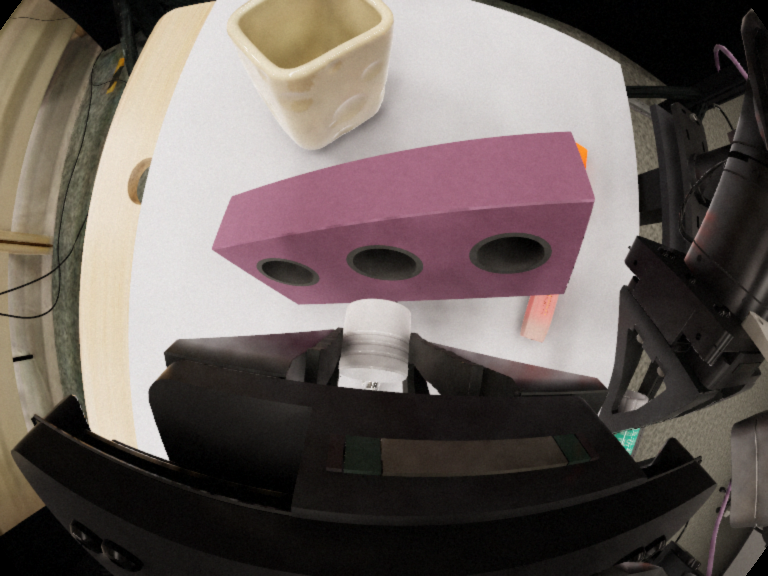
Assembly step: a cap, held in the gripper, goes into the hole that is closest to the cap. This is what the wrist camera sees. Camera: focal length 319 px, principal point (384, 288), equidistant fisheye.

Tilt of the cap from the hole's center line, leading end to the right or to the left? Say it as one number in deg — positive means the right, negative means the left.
-1

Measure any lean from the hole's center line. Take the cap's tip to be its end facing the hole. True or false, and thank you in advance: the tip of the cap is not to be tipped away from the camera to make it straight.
True

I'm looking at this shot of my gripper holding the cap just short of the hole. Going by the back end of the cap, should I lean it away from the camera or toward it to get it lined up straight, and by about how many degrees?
Away from the camera, 5°

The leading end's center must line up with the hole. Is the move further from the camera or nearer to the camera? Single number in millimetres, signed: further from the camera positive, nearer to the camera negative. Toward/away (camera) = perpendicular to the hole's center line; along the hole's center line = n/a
-1
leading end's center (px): (378, 312)
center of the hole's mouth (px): (384, 264)
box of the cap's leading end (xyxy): [346, 298, 410, 324]
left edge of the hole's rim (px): (352, 261)
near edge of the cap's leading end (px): (380, 298)
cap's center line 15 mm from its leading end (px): (375, 349)
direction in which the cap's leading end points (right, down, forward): [0.08, -0.88, 0.46]
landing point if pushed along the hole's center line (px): (384, 265)
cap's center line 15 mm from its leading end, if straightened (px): (374, 350)
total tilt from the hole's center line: 5 deg
